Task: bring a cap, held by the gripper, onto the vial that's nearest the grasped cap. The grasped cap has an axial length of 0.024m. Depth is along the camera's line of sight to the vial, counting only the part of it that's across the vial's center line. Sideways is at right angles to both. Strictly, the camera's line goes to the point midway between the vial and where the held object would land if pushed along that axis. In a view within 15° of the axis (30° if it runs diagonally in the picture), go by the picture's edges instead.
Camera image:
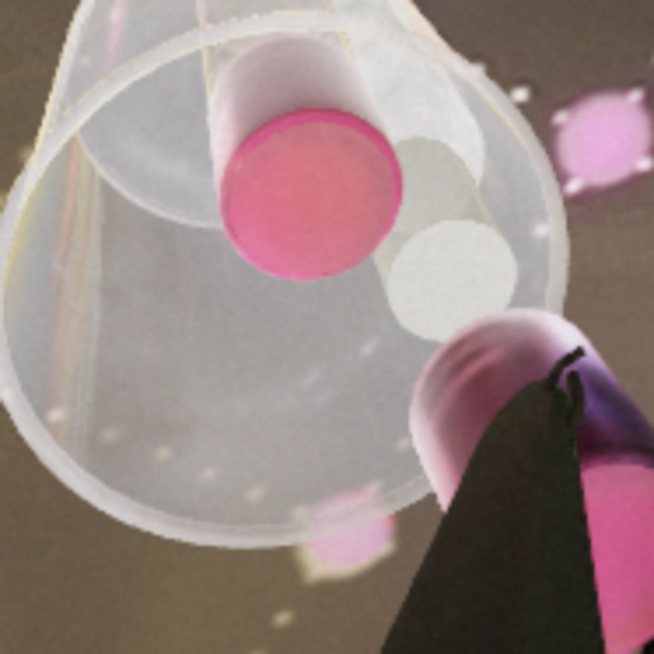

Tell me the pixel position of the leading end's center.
[508, 403]
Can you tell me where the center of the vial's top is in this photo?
[452, 281]
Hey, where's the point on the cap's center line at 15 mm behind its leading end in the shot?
[564, 497]
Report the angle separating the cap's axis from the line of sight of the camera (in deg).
32
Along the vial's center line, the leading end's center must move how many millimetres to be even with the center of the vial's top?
18.8 mm
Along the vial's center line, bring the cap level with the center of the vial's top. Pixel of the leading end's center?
[462, 298]
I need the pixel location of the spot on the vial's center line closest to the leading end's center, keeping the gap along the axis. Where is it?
[497, 384]
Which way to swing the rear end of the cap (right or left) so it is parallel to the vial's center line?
Left
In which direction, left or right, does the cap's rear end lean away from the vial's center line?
Right
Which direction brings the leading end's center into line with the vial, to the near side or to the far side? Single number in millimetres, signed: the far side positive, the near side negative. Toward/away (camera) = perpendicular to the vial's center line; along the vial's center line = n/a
-2.1
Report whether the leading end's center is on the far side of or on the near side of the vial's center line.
Far side
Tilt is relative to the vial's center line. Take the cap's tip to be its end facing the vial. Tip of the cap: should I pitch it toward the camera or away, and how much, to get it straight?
Toward, 2°
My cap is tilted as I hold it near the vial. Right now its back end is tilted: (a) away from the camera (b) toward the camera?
b
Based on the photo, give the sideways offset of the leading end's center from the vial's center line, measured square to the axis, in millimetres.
2.1
